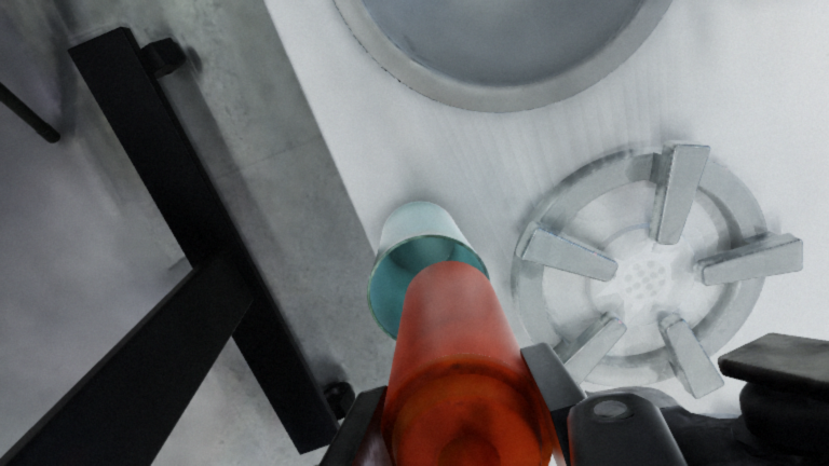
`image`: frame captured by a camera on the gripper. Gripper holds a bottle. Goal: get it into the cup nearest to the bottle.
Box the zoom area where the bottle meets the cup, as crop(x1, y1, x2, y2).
crop(230, 106, 590, 466)
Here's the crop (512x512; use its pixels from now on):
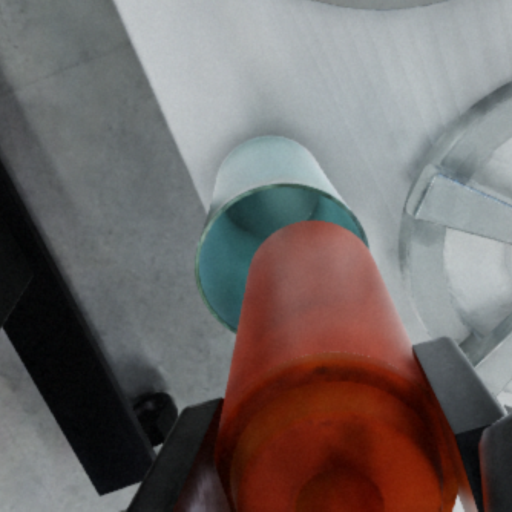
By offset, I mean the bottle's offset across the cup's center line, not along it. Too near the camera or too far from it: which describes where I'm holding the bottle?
Too far from it.
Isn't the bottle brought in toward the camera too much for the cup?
No
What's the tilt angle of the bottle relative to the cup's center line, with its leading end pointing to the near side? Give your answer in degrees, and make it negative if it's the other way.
-9
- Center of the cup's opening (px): (283, 267)
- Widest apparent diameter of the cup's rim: 169 px
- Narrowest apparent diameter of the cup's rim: 152 px
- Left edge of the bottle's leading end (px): (248, 295)
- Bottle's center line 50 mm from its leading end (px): (322, 368)
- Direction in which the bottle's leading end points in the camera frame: [0.03, -0.18, 0.98]
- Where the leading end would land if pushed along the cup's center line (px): (310, 274)
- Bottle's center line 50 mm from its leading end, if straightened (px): (342, 400)
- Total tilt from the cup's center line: 9°
